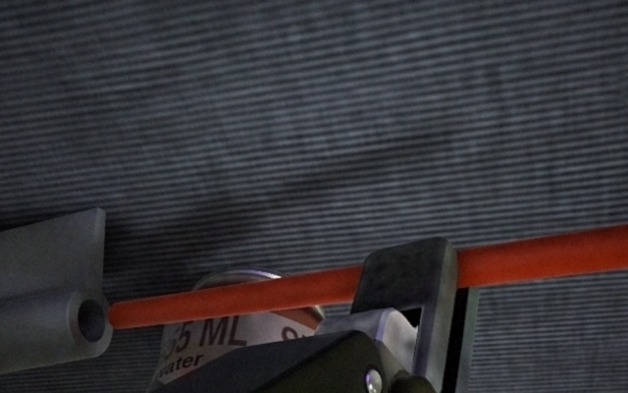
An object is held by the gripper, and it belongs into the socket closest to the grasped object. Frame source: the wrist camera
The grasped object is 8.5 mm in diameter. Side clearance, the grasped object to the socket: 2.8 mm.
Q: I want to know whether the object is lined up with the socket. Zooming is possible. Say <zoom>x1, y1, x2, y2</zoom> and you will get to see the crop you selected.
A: <zoom>50, 253, 190, 393</zoom>
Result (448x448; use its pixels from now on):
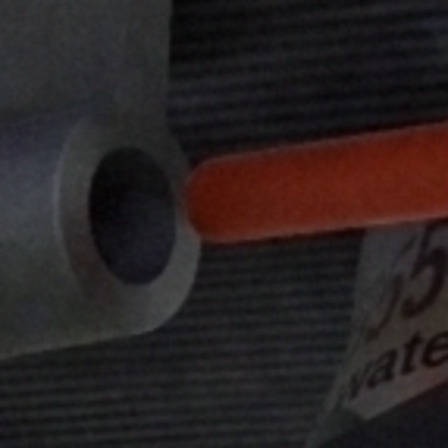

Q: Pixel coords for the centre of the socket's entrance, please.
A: (133, 215)

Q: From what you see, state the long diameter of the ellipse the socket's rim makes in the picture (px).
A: 141

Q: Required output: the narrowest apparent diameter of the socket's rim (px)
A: 86

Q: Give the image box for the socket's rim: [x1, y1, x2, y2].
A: [88, 145, 175, 285]

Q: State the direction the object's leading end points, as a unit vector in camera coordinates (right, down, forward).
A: [-0.80, 0.19, 0.57]

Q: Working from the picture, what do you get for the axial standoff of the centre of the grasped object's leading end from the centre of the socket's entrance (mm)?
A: 8.5

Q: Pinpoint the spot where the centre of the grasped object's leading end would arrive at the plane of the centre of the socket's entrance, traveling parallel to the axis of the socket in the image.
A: (146, 214)

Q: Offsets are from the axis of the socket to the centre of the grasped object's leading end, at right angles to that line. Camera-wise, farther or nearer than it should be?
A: Farther

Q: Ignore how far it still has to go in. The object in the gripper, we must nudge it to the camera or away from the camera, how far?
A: To the camera, 2.2 mm.

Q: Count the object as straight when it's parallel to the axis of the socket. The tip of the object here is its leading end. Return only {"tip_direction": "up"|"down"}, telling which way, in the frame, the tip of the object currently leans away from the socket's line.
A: {"tip_direction": "up"}

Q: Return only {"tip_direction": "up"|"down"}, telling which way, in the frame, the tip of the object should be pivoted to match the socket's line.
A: {"tip_direction": "down"}

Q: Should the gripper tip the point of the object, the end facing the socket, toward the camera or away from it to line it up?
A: Toward the camera

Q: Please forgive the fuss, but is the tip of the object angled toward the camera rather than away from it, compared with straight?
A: No
